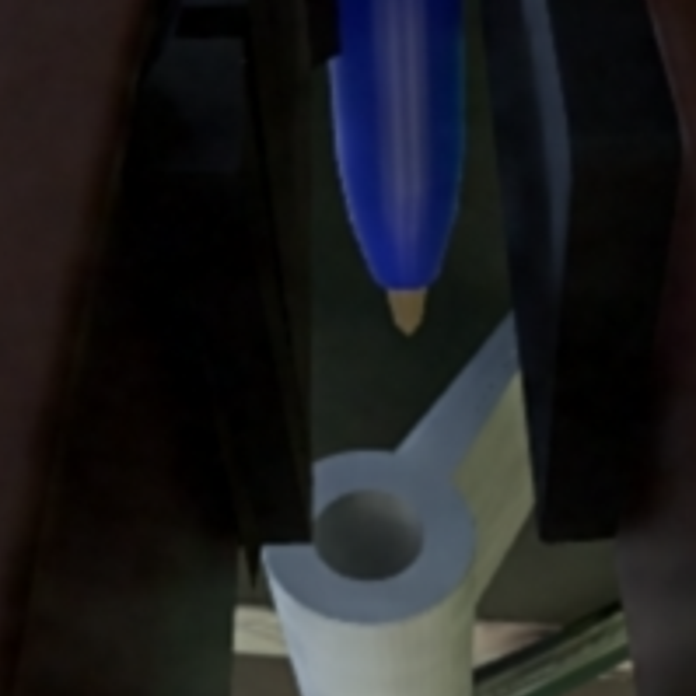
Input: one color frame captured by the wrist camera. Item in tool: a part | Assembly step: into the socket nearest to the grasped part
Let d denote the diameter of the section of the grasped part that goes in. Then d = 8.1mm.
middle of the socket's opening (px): [368, 534]
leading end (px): [408, 335]
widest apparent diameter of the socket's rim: 112 px
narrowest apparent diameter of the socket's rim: 91 px
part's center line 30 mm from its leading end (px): [394, 26]
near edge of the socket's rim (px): [371, 581]
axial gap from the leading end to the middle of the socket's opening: 17.4 mm
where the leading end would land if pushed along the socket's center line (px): [413, 447]
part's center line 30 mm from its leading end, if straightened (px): [398, 45]

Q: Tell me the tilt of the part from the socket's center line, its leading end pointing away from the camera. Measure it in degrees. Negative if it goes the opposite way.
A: -3

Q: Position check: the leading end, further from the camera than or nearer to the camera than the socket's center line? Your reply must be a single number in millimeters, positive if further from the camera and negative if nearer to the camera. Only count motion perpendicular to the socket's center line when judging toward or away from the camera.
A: 8.4

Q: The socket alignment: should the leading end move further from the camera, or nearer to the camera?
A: nearer
